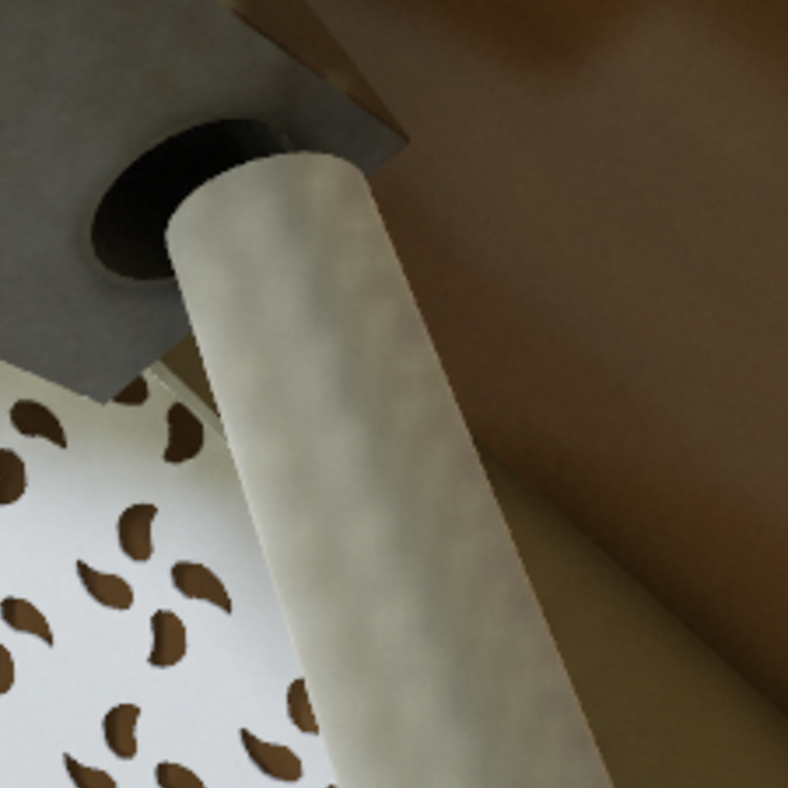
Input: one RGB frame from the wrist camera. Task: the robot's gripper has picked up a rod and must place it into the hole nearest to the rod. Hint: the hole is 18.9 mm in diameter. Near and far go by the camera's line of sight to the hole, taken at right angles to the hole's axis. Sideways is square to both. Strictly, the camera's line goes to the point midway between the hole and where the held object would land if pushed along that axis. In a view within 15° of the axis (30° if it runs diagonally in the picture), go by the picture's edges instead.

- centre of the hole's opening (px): (194, 201)
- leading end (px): (266, 216)
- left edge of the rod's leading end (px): (171, 254)
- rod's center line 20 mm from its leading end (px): (344, 432)
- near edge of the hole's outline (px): (156, 144)
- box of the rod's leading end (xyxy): [165, 152, 367, 275]
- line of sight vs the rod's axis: 59 degrees
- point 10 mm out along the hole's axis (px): (248, 289)
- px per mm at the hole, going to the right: 11.9
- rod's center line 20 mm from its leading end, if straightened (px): (390, 405)
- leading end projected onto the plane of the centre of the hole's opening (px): (240, 175)
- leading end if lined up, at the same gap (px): (219, 242)
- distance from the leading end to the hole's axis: 0.004 m
